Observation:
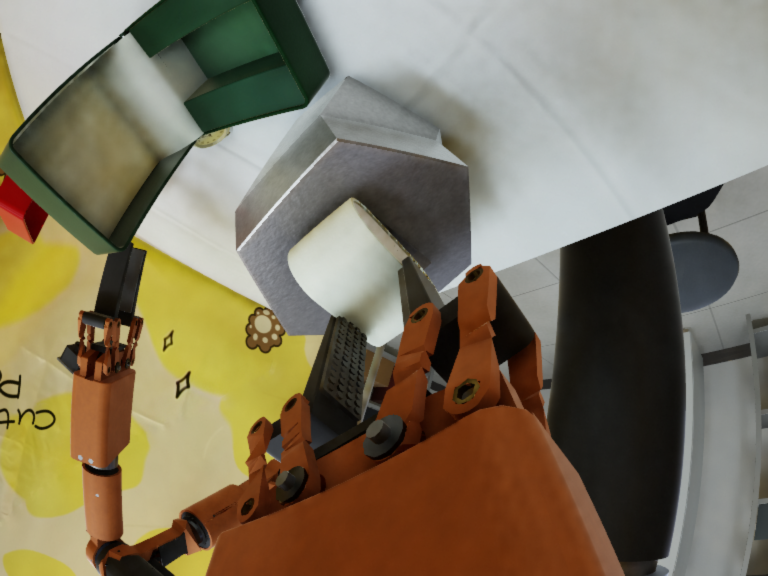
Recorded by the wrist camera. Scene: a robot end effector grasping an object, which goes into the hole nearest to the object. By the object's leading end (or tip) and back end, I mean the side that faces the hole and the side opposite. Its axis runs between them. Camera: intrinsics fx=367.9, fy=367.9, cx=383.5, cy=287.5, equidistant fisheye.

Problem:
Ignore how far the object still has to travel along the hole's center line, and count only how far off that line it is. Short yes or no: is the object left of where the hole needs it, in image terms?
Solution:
Yes

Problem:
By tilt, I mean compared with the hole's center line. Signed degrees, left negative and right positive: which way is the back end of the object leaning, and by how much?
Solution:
-5°

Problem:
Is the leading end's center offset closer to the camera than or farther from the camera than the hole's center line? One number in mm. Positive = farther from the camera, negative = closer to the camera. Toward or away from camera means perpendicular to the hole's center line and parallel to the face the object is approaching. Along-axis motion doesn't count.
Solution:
-7.8

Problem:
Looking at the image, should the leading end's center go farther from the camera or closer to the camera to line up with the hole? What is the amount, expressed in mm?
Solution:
7.8 mm farther

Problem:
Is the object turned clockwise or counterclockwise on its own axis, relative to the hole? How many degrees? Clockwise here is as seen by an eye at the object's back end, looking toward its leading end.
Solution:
5° clockwise

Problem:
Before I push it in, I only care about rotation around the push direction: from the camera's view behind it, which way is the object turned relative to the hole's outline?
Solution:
Clockwise

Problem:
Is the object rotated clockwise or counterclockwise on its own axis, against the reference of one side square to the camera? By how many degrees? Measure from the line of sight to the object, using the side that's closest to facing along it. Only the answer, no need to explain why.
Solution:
26° counterclockwise

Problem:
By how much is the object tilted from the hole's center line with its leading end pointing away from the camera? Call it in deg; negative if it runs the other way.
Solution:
10

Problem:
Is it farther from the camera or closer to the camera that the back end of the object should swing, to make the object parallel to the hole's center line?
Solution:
farther

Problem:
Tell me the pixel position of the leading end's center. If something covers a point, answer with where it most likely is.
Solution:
(363, 257)

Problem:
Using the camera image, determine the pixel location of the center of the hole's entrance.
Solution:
(370, 257)

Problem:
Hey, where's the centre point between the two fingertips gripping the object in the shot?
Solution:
(382, 303)

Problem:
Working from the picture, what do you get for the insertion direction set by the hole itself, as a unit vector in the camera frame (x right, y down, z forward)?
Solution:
[-0.33, -0.66, 0.68]

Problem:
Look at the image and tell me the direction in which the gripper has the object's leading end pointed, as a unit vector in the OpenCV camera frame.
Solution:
[-0.20, -0.58, 0.79]

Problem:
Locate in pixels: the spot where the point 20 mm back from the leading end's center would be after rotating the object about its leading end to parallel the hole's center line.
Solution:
(374, 280)

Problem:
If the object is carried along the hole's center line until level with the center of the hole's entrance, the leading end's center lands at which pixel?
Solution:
(360, 251)
